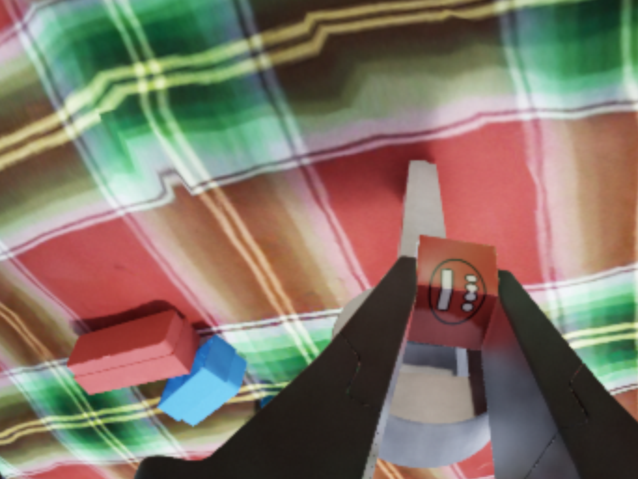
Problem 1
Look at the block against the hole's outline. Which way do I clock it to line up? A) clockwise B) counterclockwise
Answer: B
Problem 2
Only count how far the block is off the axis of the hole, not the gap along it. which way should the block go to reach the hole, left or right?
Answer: left
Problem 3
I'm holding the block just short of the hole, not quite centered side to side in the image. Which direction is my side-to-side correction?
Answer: Leftward.
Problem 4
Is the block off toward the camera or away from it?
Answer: away
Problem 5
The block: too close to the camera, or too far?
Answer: Too far
